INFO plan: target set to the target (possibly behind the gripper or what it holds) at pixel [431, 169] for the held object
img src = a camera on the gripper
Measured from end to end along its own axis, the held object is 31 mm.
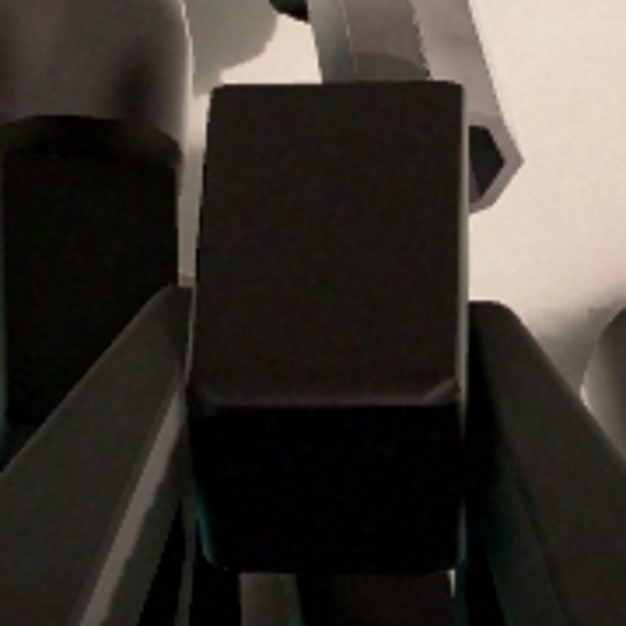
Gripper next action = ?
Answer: Tilt the held object's rear end 7 degrees right and 14 degrees away from the camera, pivoting on its leading end. Shift the held object 7.3 mm right and 4.7 mm away from the camera. Then slide it straight on.

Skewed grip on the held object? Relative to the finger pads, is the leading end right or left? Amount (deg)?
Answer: right, 1 degree

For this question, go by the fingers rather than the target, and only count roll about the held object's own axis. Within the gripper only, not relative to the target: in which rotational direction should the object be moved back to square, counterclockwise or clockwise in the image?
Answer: Clockwise

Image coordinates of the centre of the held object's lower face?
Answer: [341, 188]

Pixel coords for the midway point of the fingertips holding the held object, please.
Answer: [330, 359]

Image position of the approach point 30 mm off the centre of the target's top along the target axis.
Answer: [513, 501]

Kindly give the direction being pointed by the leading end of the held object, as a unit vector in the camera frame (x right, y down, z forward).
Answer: [0.08, -0.47, 0.88]

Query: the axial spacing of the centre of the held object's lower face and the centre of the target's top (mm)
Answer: 4.1 mm

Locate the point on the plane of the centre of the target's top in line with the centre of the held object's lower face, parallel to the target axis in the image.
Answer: [334, 149]
